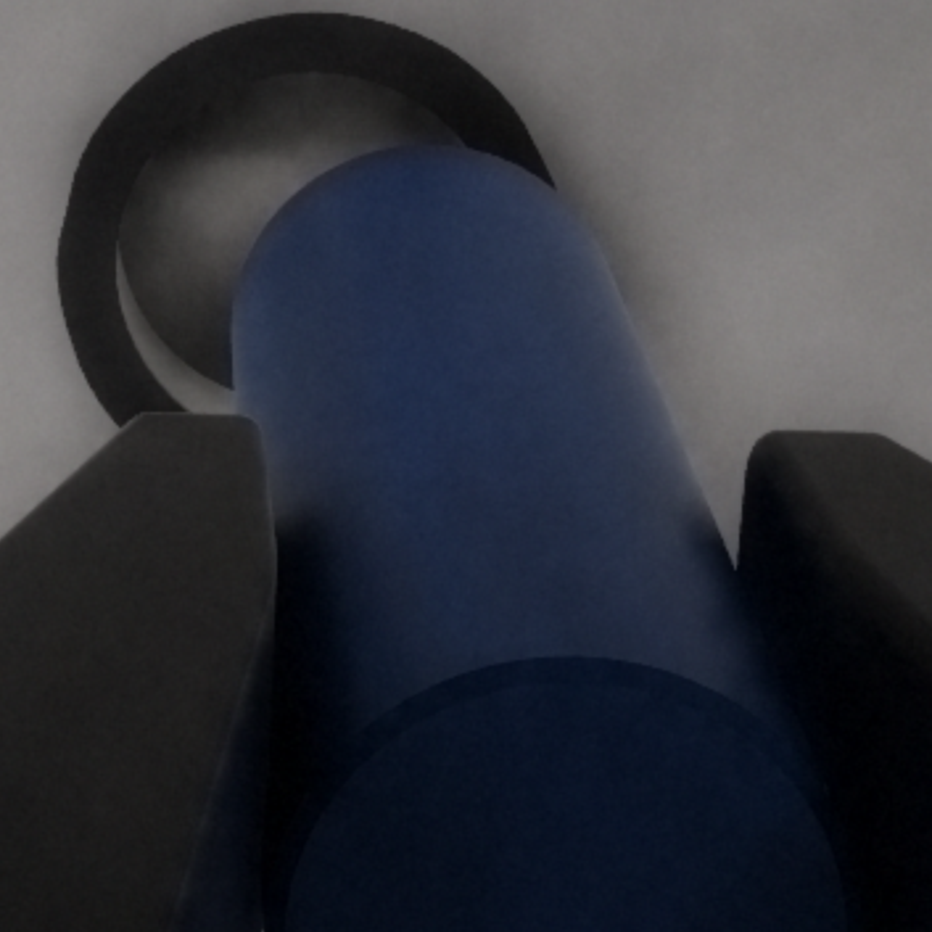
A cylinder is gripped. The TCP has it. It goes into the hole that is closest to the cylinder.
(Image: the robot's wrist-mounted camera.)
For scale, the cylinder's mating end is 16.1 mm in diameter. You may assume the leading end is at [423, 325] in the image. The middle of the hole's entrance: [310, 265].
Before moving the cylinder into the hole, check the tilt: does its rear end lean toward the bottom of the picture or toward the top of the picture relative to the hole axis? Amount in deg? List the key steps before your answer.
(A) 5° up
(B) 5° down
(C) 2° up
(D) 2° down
Leading end at [423, 325]
30 mm back along its center line: [499, 624]
If it were straight, that would be at [495, 553]
The difference has a component of 71.8 px toward the bottom of the picture
At about 29.49 px/mm, that's 71.8 / 29.49 = 2.4 mm
Its rear end leans asin(2.4 / 30) = 5° that way, so its leading end points toward the top of the picture
=> B
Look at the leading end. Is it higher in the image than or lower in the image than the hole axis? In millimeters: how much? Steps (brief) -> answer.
Leading end at [423, 325], hole at [310, 265]
Gap along the axis ≈ 3.9 mm
Pushed straight in, it lands at [416, 302]
Its miss has a component of 37.4 px toward the bottom of the picture
Scale that way ≈ 22.84 px/mm
Offset = 37.4 / 22.84 = 1.6 mm
=> 1.6 mm lower
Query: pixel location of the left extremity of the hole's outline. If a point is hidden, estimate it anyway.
[113, 264]
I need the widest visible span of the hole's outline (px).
391
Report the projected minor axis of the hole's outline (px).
378
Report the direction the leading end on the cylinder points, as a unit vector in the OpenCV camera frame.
[0.01, -0.22, 0.98]
